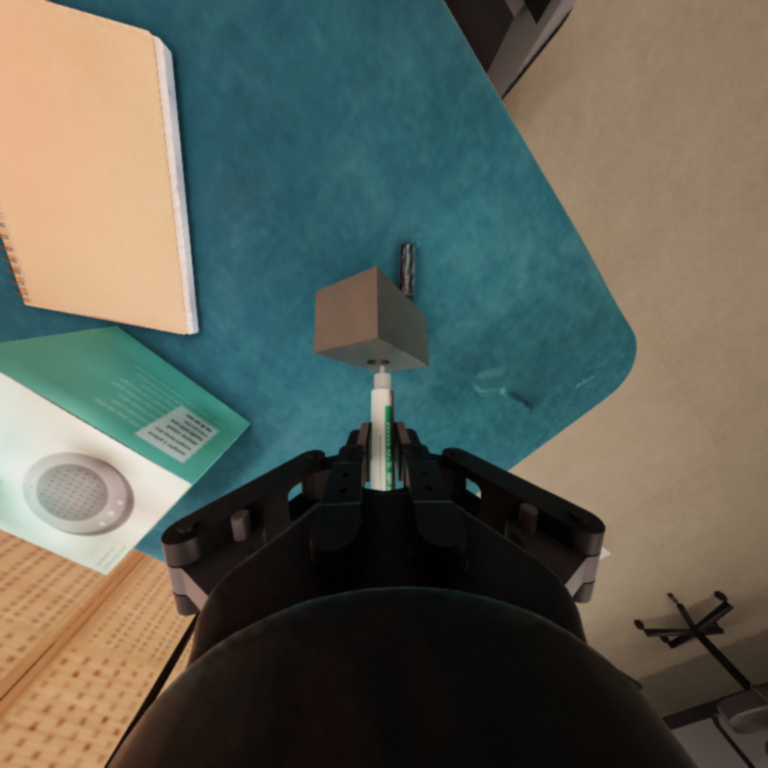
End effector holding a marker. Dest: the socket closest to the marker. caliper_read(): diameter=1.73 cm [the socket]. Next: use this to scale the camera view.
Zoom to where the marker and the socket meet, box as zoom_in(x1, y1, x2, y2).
zoom_in(320, 350, 430, 460)
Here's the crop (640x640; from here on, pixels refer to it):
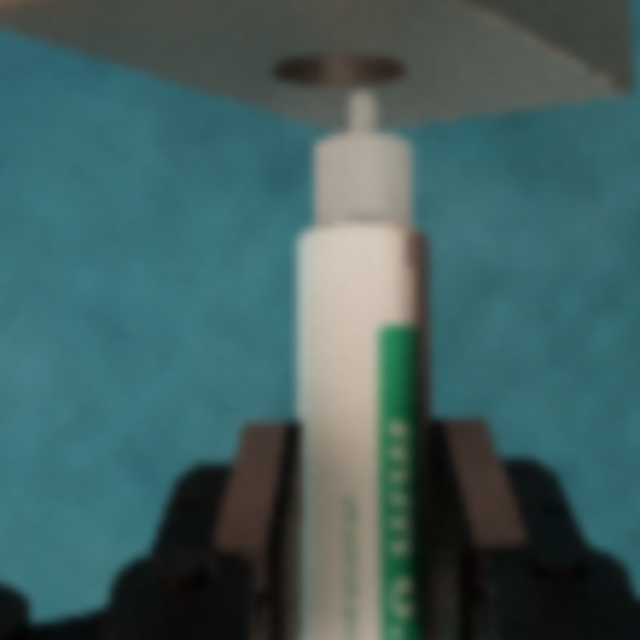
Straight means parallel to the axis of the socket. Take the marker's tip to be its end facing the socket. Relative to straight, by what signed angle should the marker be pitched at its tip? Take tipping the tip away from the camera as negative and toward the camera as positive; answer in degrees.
+5°
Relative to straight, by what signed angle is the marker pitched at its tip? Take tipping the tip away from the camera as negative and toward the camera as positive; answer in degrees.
-5°
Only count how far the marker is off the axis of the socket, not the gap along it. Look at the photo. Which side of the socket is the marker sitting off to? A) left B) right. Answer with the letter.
B
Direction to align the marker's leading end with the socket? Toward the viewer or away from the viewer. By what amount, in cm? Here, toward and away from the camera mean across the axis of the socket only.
Unclear from this view: probably between 0.10 cm toward and 1.20 cm away. A closer look or another angle would help.
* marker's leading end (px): [362, 90]
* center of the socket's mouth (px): [339, 71]
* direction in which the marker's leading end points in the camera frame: [-0.01, -0.97, 0.25]
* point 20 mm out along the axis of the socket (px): [341, 223]
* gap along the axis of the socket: 0.32 cm
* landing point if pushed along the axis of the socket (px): [361, 66]
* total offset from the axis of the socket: 0.37 cm
